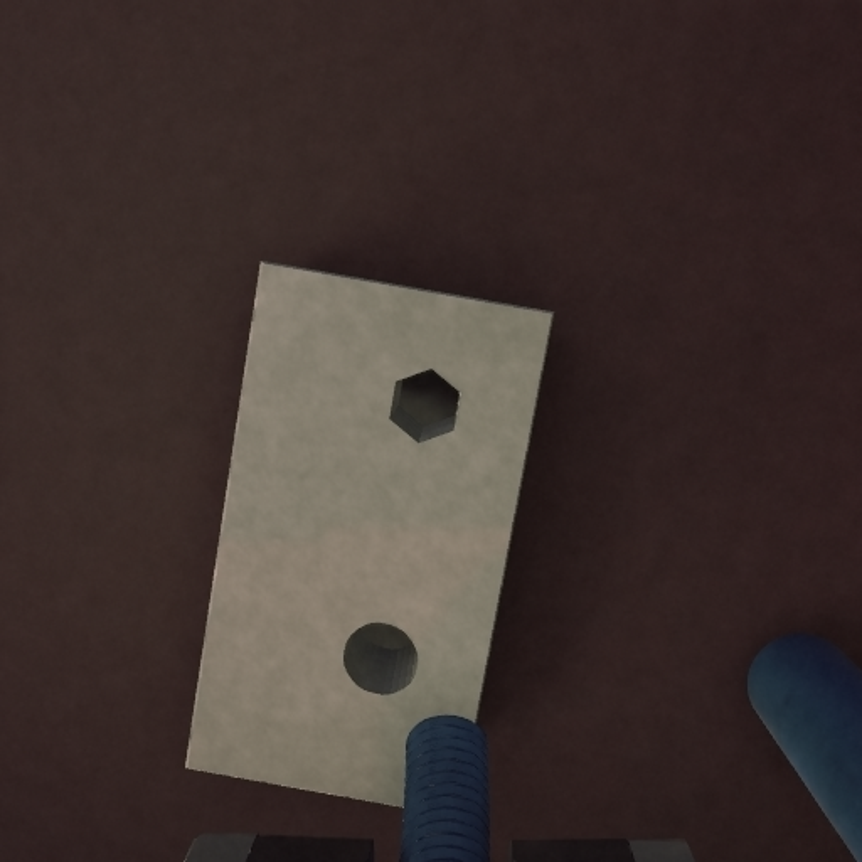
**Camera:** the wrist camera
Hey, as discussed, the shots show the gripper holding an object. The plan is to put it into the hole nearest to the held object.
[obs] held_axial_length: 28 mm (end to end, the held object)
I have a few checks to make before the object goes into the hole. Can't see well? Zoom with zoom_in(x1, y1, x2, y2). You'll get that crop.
zoom_in(280, 432, 710, 862)
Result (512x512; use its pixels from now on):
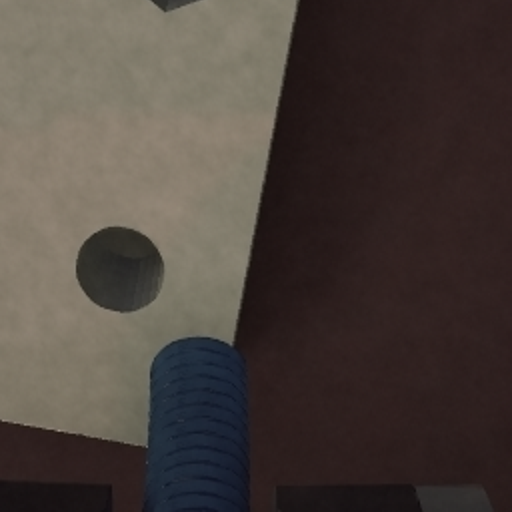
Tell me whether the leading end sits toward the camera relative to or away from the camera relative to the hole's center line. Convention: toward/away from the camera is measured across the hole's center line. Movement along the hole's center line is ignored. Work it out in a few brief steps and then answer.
Leading end at (199, 365), hole at (120, 269)
Gap along the axis ≈ 27.8 mm
Pushed straight in, it lands at (203, 250)
Its miss has a component of 30.5 px toward the camera
Scale that way ≈ 9.13 px/mm
Offset = 30.5 / 9.13 = 3.3 mm
Answer: Toward
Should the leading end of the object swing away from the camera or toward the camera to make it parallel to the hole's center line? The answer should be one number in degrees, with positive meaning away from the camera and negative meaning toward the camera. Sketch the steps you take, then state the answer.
Leading end at (199, 365)
10 mm back along its center line: (194, 470)
If it were straight, that would be at (196, 424)
The difference has a component of 51.0 px away from the camera
At about 12.73 px/mm, that's 51.0 / 12.73 = 4.0 mm
Its rear end leans asin(4.0 / 10) = 24° that way, so its leading end points toward the camera
Answer: 24
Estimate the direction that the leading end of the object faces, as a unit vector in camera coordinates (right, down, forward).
[0.05, -0.51, 0.86]
